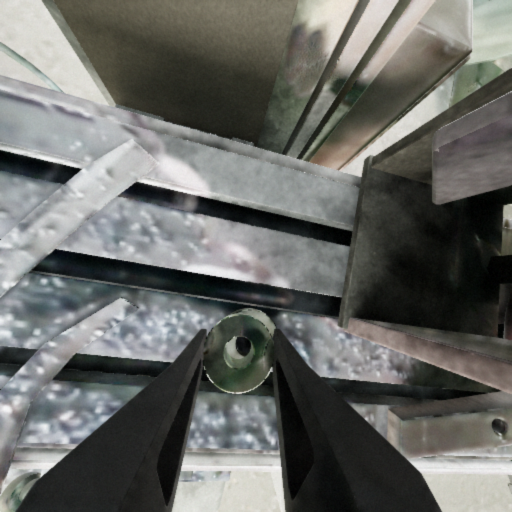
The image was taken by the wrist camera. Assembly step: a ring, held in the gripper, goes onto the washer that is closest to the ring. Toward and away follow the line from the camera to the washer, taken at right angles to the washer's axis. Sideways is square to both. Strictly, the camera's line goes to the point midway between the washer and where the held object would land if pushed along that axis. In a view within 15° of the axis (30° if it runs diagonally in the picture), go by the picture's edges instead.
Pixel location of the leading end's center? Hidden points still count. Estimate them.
(238,345)

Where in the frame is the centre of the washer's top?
(248,343)

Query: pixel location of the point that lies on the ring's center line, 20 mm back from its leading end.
(239,352)

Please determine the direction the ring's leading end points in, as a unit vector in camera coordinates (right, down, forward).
[-0.10, 0.25, 0.96]

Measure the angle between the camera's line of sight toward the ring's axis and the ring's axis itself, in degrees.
10 degrees

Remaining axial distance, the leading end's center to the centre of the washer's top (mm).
8.8 mm

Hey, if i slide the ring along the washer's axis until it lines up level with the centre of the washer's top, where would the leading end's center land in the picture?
(237,340)

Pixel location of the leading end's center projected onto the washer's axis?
(250,347)

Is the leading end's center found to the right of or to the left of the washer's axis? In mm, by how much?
left, 6.7 mm

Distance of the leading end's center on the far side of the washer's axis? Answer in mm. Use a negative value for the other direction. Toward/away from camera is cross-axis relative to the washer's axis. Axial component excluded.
-4.5

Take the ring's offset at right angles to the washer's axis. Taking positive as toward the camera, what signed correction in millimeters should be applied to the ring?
-4.5 mm

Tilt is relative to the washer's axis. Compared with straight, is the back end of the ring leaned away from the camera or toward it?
Toward the camera

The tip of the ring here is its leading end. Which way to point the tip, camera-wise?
Toward the camera.
